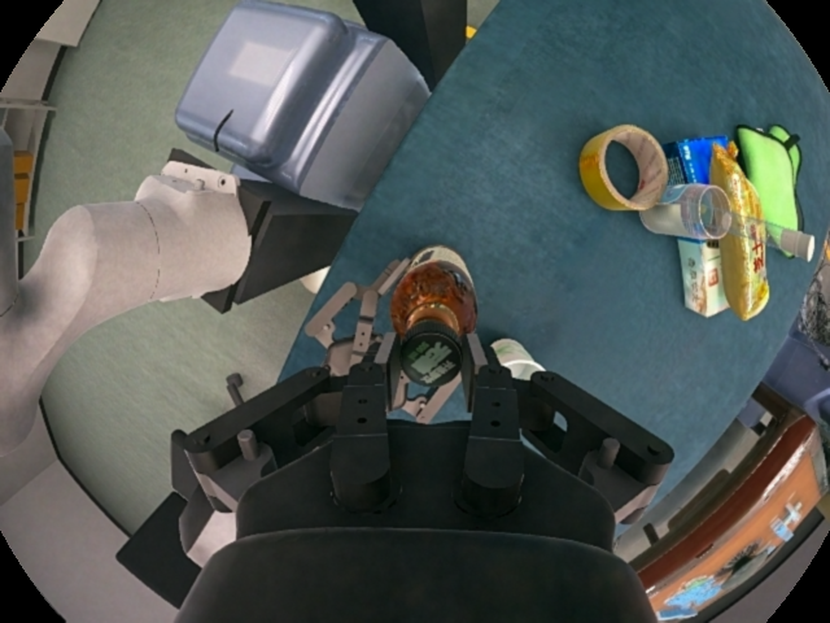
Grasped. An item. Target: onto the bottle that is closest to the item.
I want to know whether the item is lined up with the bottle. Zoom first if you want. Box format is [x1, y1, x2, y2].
[360, 290, 490, 420]
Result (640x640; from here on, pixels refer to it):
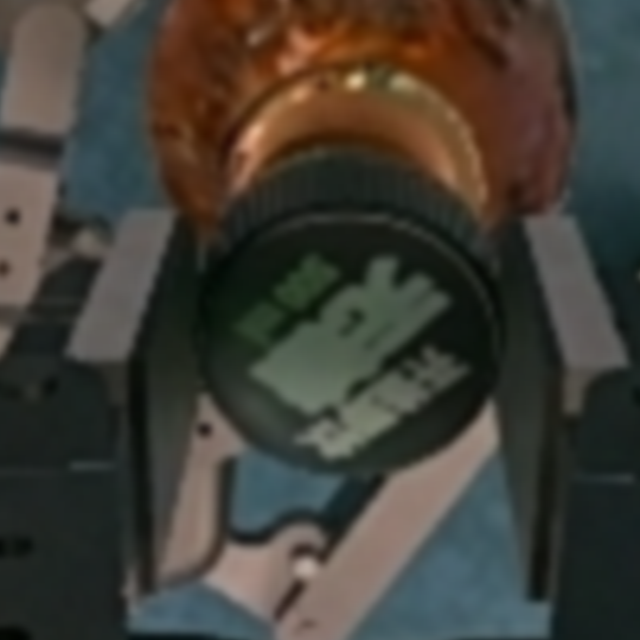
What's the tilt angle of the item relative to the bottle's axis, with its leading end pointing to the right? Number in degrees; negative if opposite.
-4
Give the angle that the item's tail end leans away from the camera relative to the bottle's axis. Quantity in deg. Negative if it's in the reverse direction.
0
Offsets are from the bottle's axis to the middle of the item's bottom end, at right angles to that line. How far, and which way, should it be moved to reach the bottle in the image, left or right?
2 mm left
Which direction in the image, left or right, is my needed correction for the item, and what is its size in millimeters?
Left, 2 mm
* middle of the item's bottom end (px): (348, 282)
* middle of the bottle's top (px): (342, 233)
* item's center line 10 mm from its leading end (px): (346, 322)
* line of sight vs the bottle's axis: 21°
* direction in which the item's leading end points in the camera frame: [0.06, -0.29, 0.95]
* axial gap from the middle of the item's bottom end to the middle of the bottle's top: 14 mm
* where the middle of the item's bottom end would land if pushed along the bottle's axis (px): (357, 235)
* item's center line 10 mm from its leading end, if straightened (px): (340, 320)
